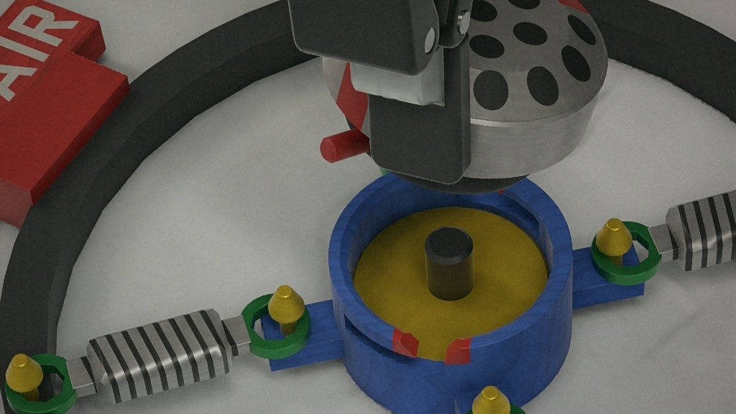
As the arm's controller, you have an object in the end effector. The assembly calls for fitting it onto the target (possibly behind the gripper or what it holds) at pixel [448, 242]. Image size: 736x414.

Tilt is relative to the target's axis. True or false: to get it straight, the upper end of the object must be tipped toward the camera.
True
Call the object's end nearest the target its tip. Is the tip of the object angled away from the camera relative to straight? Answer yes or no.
no
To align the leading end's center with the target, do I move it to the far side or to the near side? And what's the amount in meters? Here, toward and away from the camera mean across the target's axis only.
0.0000 m
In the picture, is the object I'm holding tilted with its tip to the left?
Yes
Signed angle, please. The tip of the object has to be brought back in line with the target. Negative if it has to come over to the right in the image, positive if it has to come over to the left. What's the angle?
-16°
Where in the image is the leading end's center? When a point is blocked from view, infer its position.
[443, 125]
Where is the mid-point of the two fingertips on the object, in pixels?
[476, 110]
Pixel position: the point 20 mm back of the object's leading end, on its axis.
[463, 61]
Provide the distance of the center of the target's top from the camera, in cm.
63.4 cm
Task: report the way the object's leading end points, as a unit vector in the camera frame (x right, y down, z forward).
[-0.21, 0.72, 0.67]
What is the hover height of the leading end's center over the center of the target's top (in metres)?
0.0438
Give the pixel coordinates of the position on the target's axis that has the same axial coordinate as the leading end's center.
[442, 125]
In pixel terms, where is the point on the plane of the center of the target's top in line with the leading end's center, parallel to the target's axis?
[449, 242]
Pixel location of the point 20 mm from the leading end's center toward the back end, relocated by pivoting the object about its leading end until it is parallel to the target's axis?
[440, 68]
